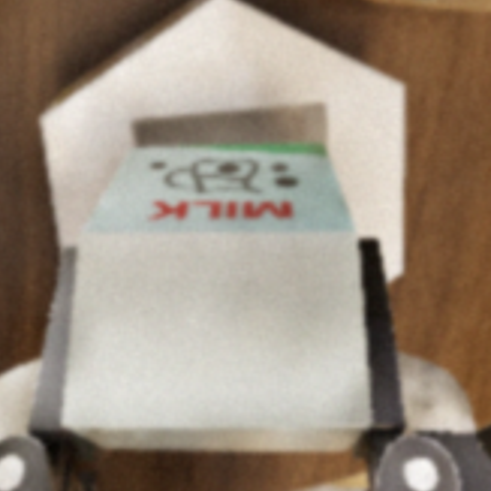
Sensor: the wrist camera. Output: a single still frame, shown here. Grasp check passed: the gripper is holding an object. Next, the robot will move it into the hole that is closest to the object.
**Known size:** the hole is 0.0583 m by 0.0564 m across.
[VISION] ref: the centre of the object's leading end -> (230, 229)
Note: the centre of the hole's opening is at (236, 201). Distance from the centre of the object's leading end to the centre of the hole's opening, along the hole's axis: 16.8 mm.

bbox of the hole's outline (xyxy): [128, 101, 331, 297]
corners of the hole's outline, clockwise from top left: (128, 119), (326, 101), (331, 274), (149, 297)
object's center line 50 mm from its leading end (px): (220, 337)
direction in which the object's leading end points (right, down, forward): [0.03, -0.33, 0.94]
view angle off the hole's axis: 21 degrees
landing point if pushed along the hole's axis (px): (223, 209)
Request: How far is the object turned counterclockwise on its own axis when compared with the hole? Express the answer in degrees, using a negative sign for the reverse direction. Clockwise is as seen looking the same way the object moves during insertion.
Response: -1
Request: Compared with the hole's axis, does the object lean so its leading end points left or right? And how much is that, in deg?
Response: right, 10 degrees
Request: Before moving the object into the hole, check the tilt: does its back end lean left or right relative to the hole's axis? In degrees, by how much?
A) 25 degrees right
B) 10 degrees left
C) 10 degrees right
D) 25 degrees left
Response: B
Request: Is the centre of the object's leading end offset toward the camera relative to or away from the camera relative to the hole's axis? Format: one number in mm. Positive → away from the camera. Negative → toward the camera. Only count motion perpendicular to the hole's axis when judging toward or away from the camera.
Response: 0.7
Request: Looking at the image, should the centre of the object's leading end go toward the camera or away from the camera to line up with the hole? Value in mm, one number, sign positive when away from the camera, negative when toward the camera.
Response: -0.7
